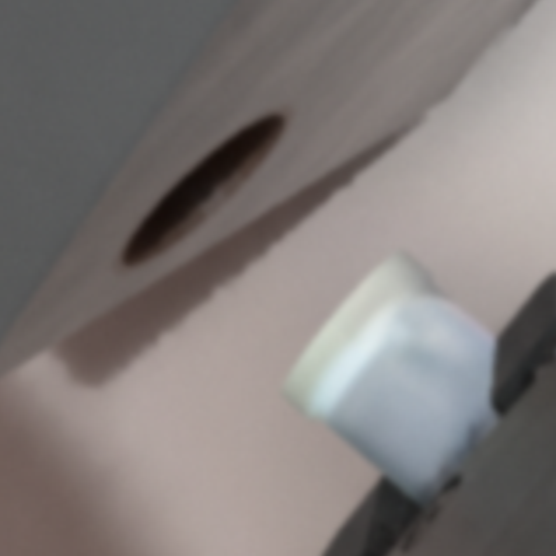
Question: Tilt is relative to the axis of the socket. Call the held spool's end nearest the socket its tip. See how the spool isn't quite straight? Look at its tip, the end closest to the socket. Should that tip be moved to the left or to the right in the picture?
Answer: Right
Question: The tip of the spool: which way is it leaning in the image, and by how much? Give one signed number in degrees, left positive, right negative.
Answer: 6°
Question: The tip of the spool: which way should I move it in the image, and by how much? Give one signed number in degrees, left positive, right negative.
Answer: -6°
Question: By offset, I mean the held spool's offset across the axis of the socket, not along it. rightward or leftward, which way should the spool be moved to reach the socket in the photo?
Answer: leftward
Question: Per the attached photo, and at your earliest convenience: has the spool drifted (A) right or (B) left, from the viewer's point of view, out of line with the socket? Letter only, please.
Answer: A
